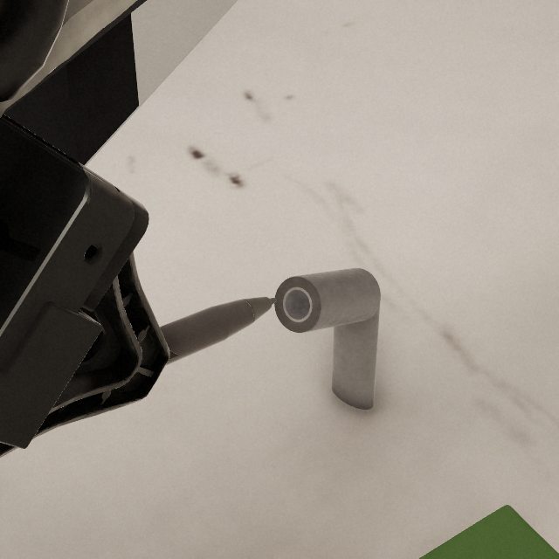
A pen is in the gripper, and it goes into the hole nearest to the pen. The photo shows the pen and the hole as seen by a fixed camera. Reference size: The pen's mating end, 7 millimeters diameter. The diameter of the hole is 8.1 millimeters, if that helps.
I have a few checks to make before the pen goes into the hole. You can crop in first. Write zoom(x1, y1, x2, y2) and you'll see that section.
zoom(200, 220, 370, 390)
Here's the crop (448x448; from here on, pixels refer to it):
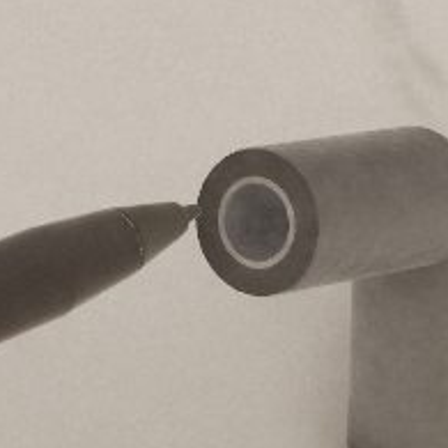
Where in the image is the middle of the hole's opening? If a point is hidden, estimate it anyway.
(256, 222)
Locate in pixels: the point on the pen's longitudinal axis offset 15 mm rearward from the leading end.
(94, 252)
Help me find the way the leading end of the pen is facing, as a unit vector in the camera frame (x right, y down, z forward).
[0.68, -0.27, 0.68]
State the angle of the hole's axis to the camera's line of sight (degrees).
34
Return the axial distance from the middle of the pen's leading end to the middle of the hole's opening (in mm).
12
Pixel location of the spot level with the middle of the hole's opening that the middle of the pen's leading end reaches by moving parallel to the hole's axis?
(265, 198)
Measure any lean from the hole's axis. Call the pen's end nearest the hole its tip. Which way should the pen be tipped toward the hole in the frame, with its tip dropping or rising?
dropping
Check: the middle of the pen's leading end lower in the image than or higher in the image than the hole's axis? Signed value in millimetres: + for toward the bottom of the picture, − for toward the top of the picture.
-2
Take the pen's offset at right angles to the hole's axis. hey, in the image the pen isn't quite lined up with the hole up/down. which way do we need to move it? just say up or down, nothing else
down
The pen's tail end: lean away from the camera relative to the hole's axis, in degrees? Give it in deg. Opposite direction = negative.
12
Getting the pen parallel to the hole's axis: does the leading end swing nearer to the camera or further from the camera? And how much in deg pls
12° further
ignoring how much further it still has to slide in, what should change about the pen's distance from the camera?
make it farther
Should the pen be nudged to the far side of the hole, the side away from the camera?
Yes
